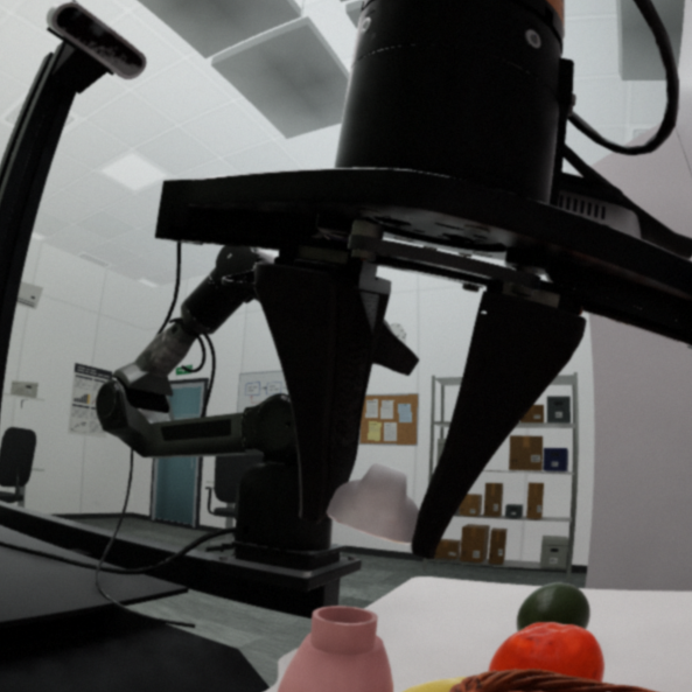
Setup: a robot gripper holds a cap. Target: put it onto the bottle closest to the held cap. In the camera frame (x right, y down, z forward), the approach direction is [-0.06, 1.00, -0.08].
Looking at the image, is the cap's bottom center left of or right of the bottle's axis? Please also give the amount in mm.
Right, 5.4 mm
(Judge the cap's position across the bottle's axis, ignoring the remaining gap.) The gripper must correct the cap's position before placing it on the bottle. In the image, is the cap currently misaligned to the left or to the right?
To the right
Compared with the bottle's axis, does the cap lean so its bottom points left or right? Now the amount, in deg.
Left, 16°
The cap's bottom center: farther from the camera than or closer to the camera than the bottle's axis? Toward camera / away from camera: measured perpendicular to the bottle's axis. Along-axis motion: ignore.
Farther
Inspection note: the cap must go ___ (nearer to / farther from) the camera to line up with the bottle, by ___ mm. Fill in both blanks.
Nearer to, 7.4 mm
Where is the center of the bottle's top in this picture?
(345, 614)
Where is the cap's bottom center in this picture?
(369, 529)
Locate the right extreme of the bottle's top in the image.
(378, 616)
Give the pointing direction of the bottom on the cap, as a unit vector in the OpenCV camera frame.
[-0.32, 0.95, -0.02]
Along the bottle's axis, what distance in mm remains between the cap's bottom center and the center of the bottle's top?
24.9 mm
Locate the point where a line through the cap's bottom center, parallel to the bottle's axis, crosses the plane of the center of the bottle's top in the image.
(363, 609)
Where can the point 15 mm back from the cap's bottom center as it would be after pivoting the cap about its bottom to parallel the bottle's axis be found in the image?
(372, 478)
